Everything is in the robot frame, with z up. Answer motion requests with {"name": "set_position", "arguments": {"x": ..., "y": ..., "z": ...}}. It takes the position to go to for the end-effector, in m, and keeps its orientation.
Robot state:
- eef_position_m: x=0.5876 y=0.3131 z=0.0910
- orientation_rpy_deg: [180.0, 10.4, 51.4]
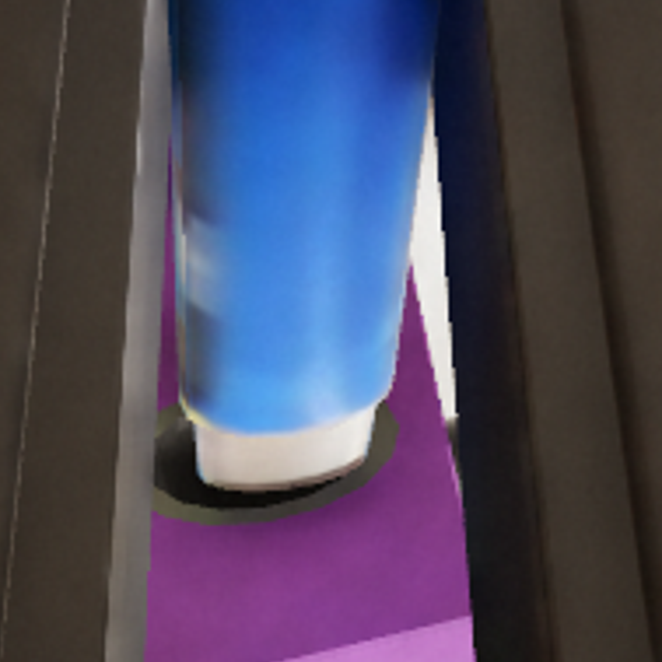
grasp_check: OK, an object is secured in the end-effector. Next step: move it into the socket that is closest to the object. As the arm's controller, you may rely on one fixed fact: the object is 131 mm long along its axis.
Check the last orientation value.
[180.0, 10.4, 51.4]
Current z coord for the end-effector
0.0910 m
